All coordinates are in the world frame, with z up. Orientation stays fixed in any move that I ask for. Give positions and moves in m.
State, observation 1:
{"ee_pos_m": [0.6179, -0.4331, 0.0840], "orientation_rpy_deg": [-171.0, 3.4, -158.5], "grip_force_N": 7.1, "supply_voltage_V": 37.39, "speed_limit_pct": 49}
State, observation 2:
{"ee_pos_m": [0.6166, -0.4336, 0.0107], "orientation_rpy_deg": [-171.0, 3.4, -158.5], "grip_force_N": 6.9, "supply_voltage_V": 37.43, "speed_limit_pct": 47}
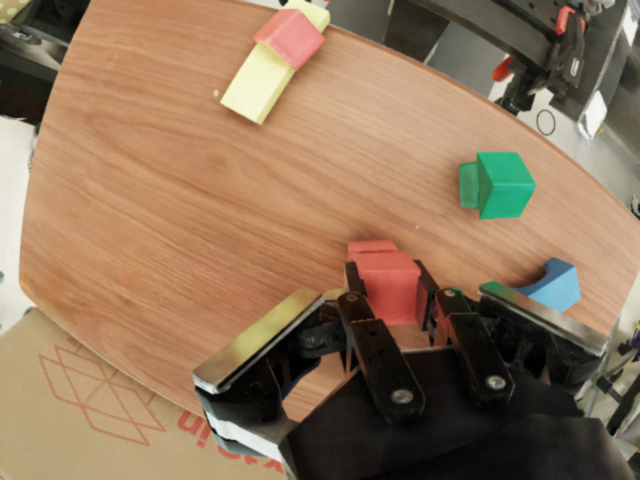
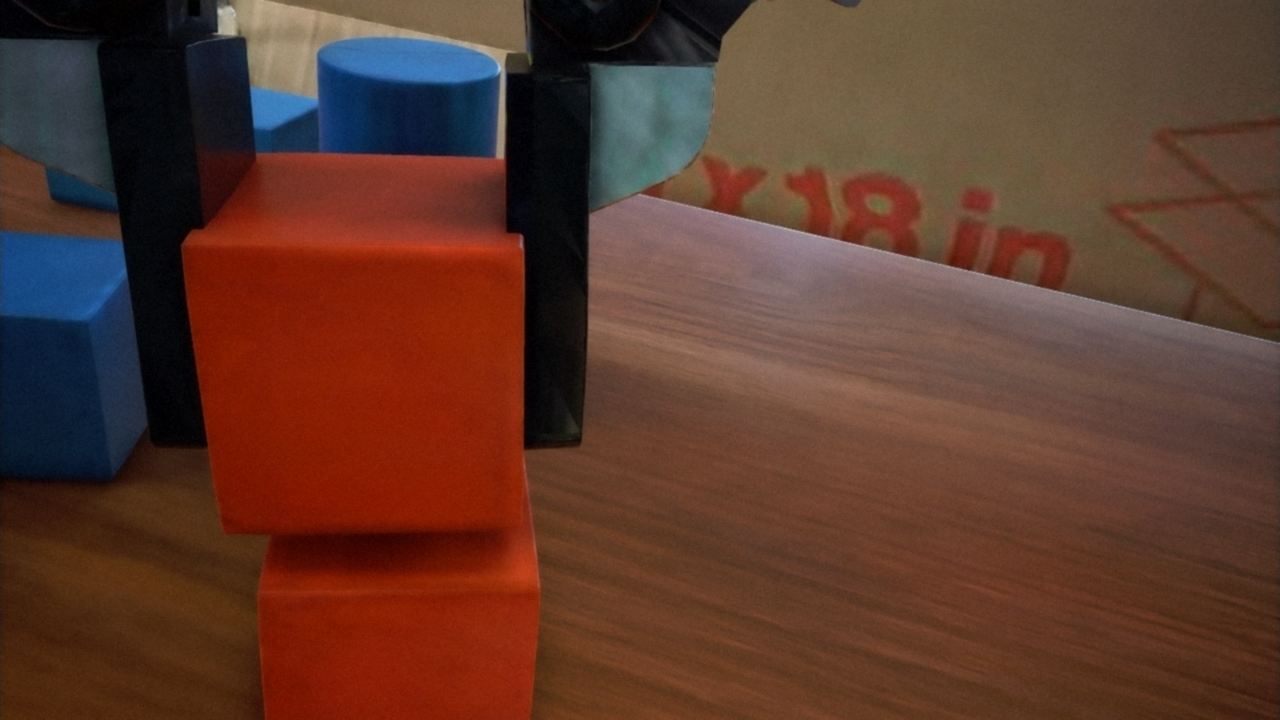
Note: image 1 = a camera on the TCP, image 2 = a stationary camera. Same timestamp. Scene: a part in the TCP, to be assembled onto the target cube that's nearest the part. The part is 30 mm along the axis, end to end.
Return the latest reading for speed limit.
47%

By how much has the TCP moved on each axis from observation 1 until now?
[-0.0013, -0.0005, -0.0733]
